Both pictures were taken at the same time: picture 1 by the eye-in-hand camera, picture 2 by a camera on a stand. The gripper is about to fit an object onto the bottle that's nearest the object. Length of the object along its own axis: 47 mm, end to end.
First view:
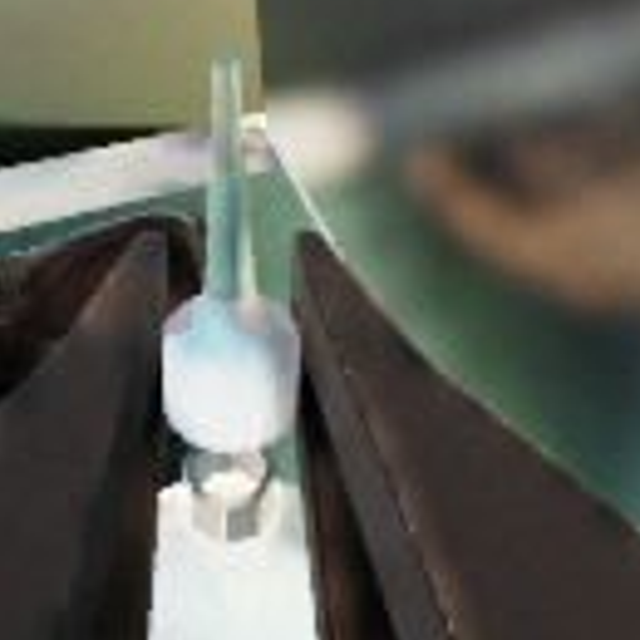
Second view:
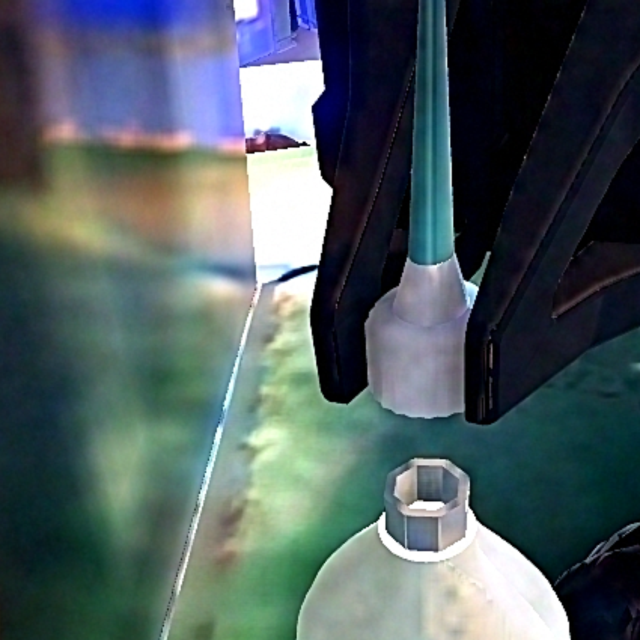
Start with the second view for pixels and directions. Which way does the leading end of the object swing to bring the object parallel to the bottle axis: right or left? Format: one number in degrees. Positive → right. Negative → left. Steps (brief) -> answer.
Leading end at [430, 379]
30 mm back along its center line: [431, 156]
If it were straight, that would be at [429, 156]
The difference has a component of 2.2 px right
At about 9.75 px/mm, that's 2.2 / 9.75 = 0.2 mm
Its upper end leans asin(0.2 / 30) = 0° that way
Answer: 0
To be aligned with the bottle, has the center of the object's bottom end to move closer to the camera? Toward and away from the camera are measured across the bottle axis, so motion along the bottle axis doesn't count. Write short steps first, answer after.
The second view: leading end at [430, 379], bottle at [426, 486]
The first view: leading end at [231, 396], bottle at [229, 466]
Let g be the gap along the axis, d the offset away from the second view's camera, and s the offset to the right in the second view
s ≈ 0.7 mm
In the second view it looks 14.1 mm out along the axis: 0.7 g + 0.71 d = 14.1
In the first view it looks 7.8 mm out along the axis: 0.57 g - 0.77 d - 0.27 s = 7.8
Solving: g = 17.5 mm, d = 2.6 mm
Answer: yes
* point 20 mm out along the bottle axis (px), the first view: [229, 363]
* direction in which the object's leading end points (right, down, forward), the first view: [0.01, 0.83, 0.56]
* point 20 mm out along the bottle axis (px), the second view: [425, 376]
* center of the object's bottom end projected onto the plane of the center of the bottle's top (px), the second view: [431, 474]
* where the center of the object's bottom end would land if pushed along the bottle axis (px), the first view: [231, 485]
